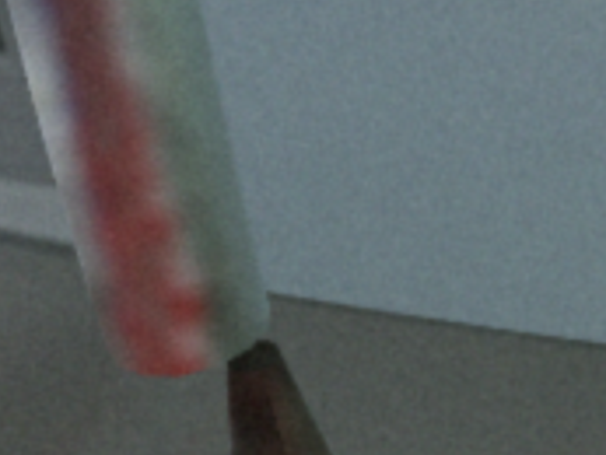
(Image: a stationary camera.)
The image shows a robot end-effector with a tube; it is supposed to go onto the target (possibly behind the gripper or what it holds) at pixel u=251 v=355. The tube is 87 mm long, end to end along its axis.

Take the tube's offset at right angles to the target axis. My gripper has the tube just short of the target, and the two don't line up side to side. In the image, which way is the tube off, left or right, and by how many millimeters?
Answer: Left, 3.9 mm

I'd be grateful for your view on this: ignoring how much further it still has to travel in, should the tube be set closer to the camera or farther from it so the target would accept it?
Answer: closer
